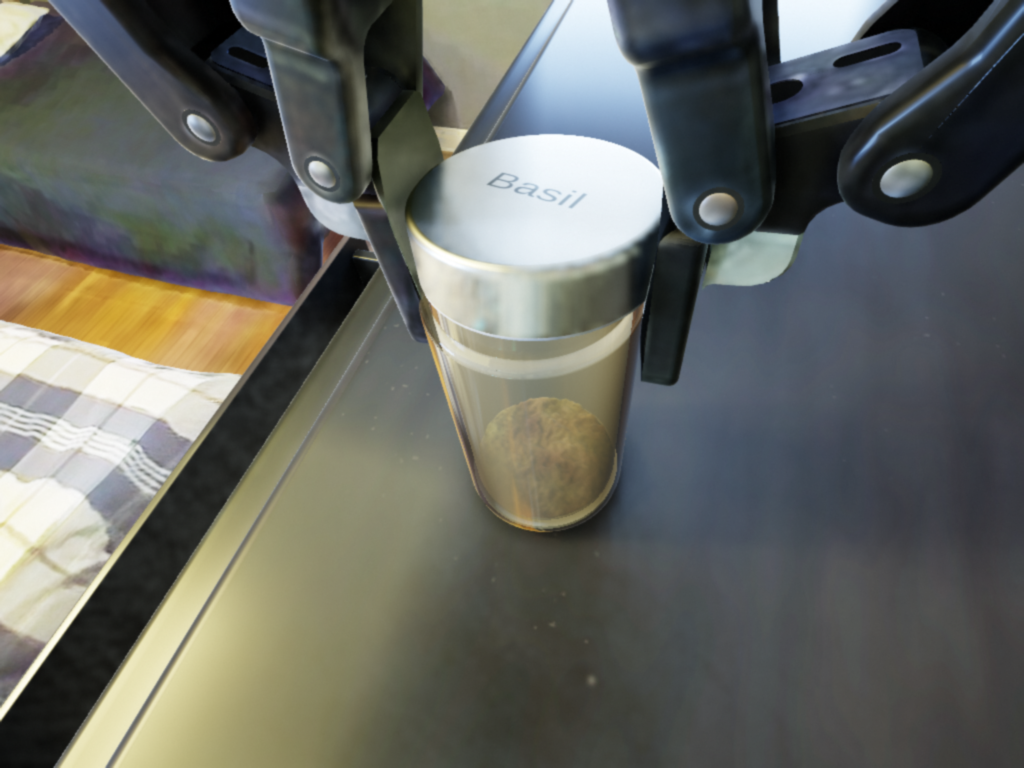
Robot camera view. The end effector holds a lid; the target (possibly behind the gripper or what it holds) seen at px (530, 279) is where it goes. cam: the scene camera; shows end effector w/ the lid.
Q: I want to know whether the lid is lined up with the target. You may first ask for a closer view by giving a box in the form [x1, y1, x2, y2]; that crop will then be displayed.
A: [300, 70, 750, 520]
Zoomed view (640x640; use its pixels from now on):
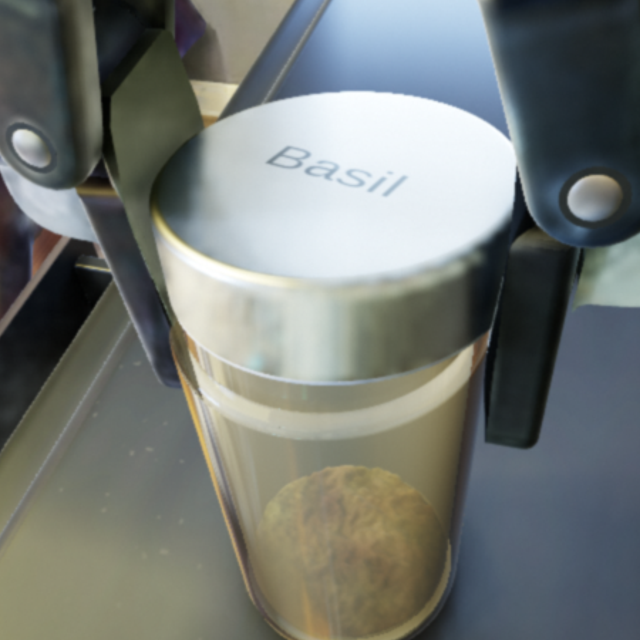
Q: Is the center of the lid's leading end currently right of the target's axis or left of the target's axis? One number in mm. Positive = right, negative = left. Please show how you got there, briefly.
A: Bottom at [339, 270], target at [328, 297]
Gap along the axis ≈ 4.3 mm
Pushed straight on, it lands at [341, 294]
Its miss has a component of 13.3 px right
Scale that way ≈ 7.51 px/mm
Offset = 13.3 / 7.51 = 1.8 mm
=> 1.8
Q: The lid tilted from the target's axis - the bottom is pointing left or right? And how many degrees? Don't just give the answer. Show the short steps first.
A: Bottom at [339, 270]
10 mm back along its center line: [336, 200]
If it were straight, that would be at [335, 206]
The difference has a component of 1.2 px right
At about 8.39 px/mm, that's 1.2 / 8.39 = 0.1 mm
Its upper end leans asin(0.1 / 10) = 1° that way, so its bottom points left
=> left, 1 degree
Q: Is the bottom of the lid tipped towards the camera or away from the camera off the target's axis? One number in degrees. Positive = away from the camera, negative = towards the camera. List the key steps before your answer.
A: If it were straight, the lid would be seen about 48° from end-on
It's seen about 55° from end-on
Its upper end leans 55 - 48 = 7° away from the camera, so its bottom points towards the camera
=> -7
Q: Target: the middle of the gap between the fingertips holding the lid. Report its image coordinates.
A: [352, 378]
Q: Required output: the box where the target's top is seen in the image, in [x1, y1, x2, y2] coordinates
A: [171, 196, 491, 424]
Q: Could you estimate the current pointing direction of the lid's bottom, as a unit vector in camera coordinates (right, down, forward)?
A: [0.07, 0.67, 0.73]
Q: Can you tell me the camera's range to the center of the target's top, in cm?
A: 10.8 cm
